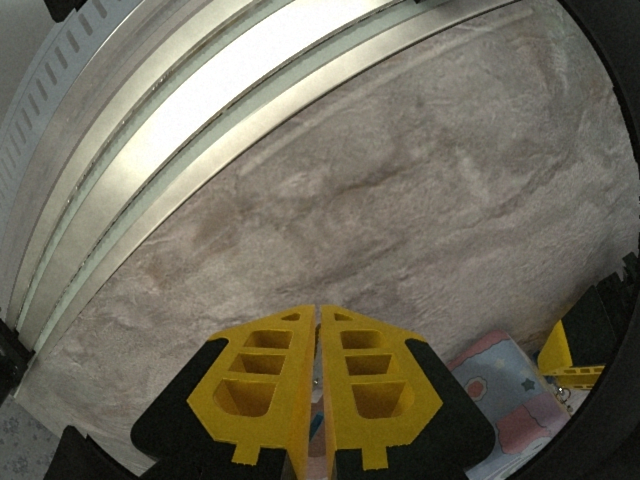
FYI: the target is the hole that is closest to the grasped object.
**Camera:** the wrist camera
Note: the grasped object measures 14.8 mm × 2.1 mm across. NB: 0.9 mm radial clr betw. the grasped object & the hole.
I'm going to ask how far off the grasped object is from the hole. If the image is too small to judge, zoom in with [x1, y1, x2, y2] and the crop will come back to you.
[190, 240, 400, 450]
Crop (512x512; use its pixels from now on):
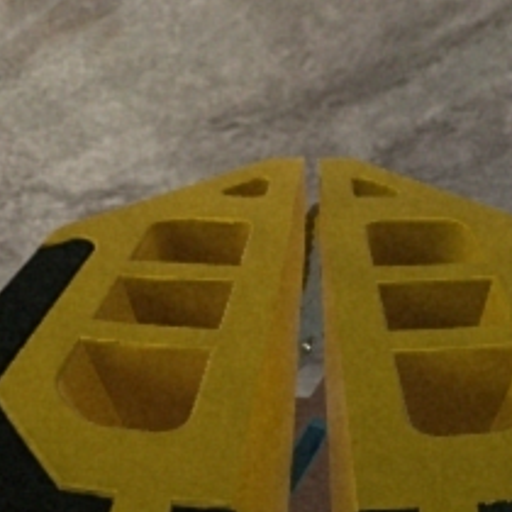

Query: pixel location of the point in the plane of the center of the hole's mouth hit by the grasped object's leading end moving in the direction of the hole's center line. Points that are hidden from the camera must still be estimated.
(302, 435)

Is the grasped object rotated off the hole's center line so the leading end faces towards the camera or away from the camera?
Towards

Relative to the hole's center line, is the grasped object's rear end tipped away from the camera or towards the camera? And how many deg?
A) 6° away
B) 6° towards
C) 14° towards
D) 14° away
D

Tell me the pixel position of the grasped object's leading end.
(299, 365)

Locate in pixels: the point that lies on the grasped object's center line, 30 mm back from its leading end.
(318, 213)

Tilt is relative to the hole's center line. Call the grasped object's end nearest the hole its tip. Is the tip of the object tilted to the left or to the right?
The tip is tilted to the left.

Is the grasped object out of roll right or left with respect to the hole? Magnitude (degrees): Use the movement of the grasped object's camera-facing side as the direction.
Left, 6°

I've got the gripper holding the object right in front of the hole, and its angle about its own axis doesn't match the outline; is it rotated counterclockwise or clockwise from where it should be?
It's rotated 6° clockwise from where it should be.

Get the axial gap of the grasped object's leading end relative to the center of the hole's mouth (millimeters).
25 mm

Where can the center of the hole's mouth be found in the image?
(299, 460)

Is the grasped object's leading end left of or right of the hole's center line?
Right

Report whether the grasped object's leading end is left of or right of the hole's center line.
Right

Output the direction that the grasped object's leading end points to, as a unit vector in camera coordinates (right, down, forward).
[-0.10, 0.98, 0.18]

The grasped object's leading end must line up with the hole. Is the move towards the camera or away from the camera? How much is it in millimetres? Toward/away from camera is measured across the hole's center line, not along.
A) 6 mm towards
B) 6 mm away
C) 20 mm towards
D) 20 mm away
A

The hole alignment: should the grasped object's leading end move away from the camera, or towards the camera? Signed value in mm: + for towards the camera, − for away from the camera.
+6
